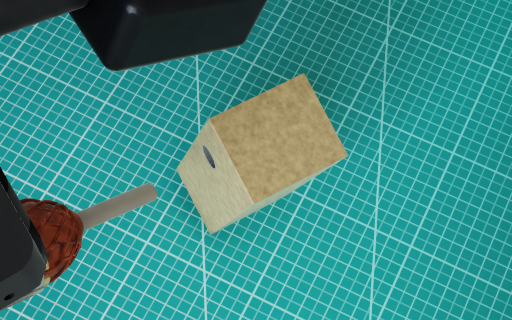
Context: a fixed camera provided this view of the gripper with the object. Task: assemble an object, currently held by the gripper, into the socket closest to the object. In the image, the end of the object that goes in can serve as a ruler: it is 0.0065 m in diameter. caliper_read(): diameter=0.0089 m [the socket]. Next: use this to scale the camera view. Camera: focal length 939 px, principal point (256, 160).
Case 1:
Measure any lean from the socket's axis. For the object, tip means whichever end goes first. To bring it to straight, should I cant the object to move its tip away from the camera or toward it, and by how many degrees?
Tip toward the camera, 13.6°
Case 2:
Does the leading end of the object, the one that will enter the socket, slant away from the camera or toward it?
away
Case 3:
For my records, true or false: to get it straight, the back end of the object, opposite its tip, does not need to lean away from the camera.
False
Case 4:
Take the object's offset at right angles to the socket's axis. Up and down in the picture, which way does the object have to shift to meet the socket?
Up
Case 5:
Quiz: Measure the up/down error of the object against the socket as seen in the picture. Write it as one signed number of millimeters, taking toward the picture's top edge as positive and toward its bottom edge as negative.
-2 mm
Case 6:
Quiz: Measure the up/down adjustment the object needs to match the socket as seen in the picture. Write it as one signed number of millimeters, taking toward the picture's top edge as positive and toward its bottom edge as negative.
+2 mm
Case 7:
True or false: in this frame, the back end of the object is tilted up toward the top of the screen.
True
